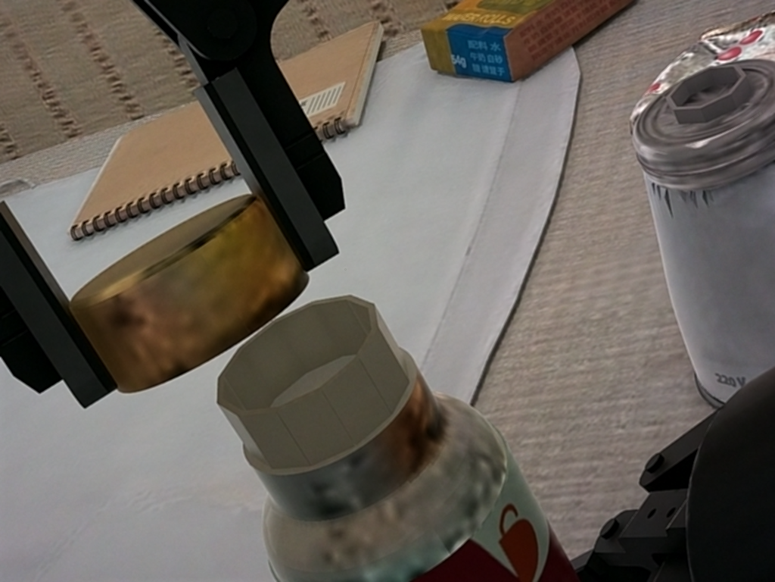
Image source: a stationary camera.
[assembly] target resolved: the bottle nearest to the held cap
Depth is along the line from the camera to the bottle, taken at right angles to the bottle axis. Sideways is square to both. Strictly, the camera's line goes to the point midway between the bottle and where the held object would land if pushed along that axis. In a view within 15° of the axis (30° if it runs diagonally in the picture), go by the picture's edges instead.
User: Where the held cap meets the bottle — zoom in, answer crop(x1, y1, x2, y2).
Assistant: crop(60, 150, 490, 580)
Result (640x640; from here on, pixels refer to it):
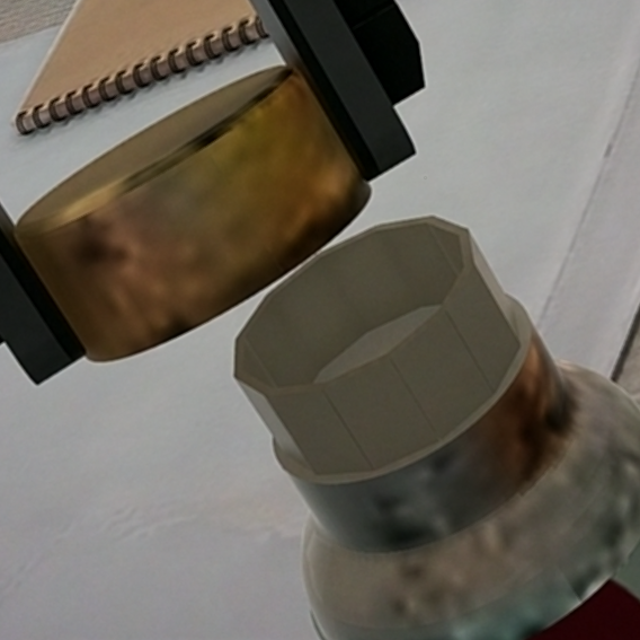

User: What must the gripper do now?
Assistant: Swing the held cap's upper end 14° towards the camera, pivoting on its leading end. Move the held cap 10.8 mm right. Then slide it straight on.
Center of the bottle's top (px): [352, 302]
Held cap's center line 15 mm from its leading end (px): [167, 168]
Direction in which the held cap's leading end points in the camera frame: [0.48, 0.85, 0.22]
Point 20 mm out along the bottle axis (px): [275, 178]
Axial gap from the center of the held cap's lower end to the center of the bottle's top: 12.4 mm
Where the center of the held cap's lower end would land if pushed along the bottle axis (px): [279, 347]
